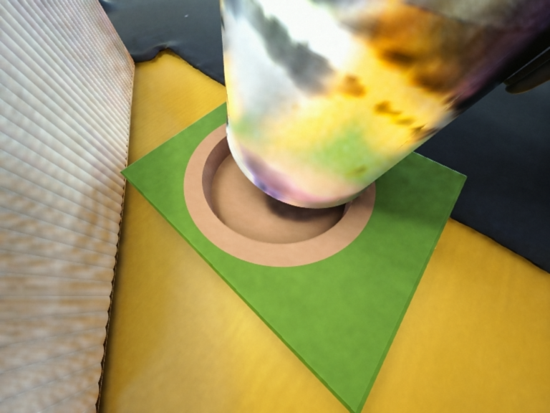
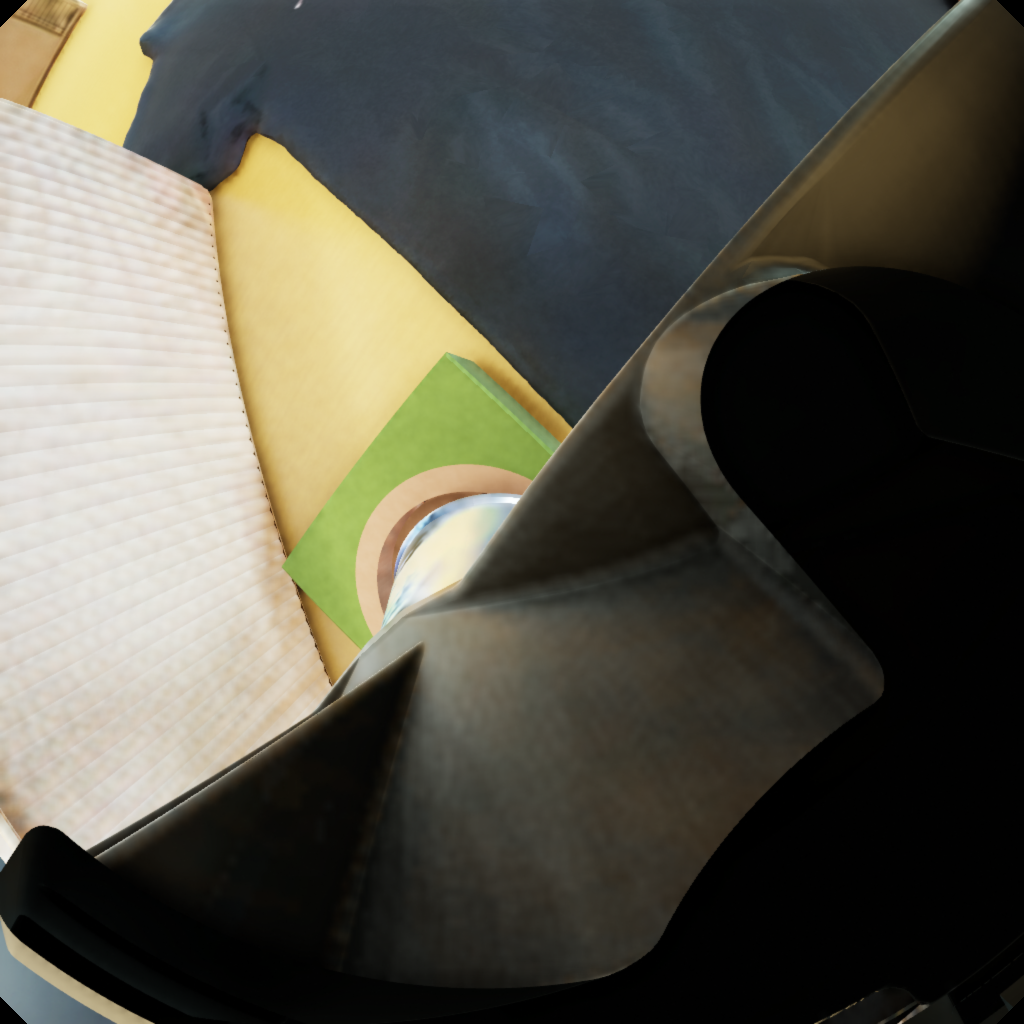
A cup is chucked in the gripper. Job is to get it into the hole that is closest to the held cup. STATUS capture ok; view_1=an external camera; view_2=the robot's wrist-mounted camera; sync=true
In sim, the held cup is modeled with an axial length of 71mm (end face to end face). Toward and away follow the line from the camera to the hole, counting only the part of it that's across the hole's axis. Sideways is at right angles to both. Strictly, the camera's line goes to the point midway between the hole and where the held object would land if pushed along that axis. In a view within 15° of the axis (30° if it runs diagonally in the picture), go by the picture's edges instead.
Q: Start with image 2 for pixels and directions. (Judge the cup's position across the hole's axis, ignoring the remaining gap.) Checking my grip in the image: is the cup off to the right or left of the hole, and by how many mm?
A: Right, 8 mm

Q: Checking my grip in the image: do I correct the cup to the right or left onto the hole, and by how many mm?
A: Left, 8 mm

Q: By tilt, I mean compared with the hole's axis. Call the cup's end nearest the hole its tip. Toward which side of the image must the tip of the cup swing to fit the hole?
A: Right

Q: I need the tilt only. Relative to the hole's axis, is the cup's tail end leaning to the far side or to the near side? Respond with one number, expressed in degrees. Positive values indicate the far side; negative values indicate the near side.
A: 9

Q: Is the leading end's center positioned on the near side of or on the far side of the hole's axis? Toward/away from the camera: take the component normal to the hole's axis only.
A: near side
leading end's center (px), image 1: [306, 132]
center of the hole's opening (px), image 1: [277, 170]
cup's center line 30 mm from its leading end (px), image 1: [340, 56]
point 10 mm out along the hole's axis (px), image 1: [276, 154]
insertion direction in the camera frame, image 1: [0.03, 0.46, 0.89]
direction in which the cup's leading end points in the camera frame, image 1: [-0.10, 0.23, 0.97]
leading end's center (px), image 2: [508, 597]
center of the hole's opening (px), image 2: [477, 600]
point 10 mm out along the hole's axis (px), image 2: [468, 612]
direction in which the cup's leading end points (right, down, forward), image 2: [0.06, -0.44, 0.90]
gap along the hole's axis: 14 mm
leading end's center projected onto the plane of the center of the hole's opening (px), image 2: [517, 581]
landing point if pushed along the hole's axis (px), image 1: [302, 156]
